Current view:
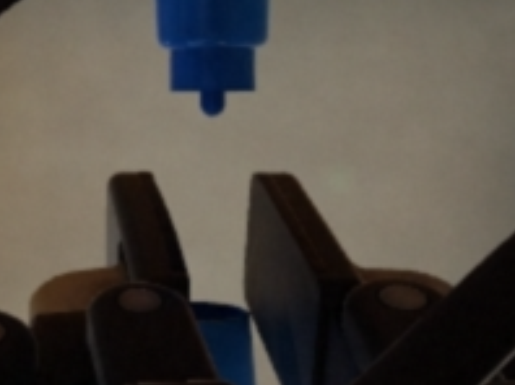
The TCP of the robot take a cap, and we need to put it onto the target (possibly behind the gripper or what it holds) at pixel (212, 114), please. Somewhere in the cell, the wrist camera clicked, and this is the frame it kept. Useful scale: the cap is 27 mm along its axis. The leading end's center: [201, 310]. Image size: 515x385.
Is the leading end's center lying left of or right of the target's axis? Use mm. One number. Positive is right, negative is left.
-2.0

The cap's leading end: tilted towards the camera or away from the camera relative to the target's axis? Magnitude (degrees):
0°
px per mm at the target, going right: 6.9
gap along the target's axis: 29.6 mm
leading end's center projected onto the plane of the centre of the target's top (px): [199, 114]
